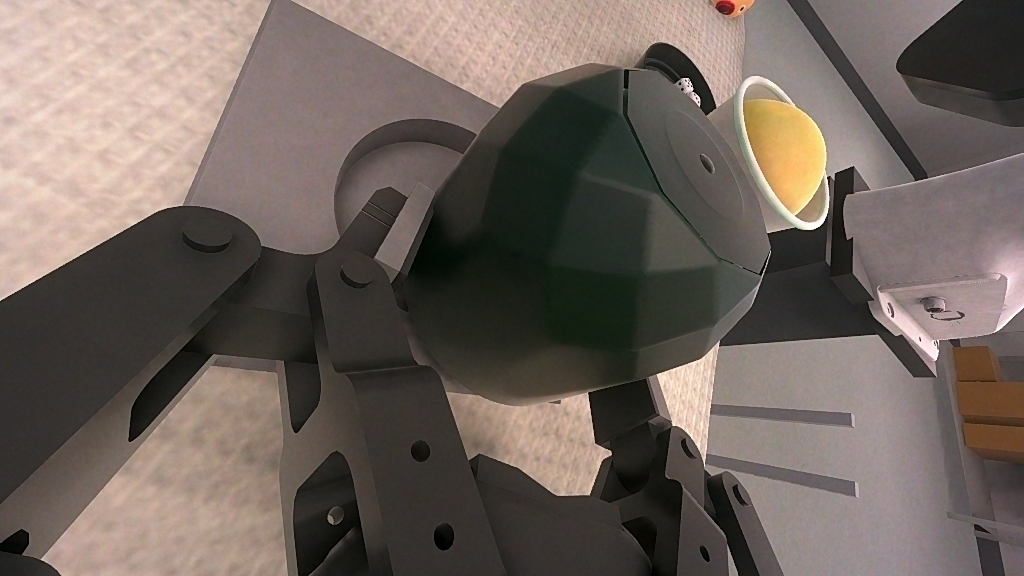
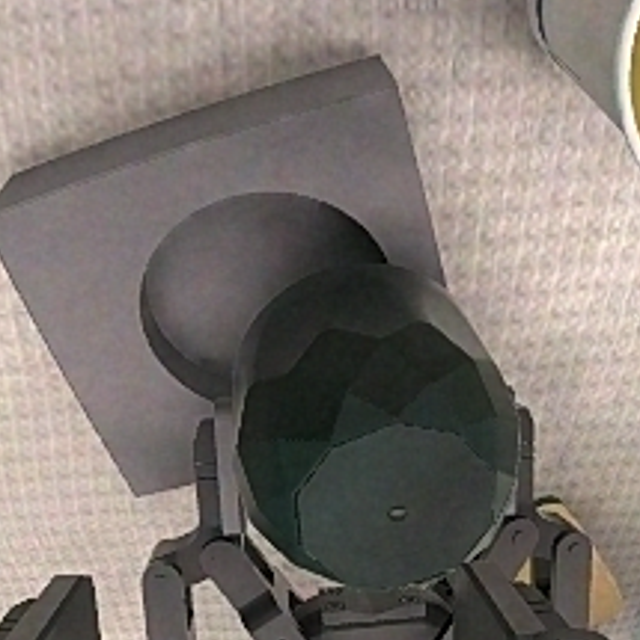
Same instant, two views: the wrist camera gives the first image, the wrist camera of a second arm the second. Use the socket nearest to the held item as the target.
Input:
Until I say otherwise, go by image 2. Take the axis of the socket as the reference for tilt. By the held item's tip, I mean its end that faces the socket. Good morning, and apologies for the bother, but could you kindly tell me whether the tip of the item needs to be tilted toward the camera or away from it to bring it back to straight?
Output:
Toward
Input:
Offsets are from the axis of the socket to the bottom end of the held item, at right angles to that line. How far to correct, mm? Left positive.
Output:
25.2 mm
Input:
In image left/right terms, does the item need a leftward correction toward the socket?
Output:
Yes
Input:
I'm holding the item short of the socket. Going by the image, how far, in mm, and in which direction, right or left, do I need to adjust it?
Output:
25.2 mm, left
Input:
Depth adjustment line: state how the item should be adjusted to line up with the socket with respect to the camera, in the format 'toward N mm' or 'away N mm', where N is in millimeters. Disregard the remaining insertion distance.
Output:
toward 20.2 mm
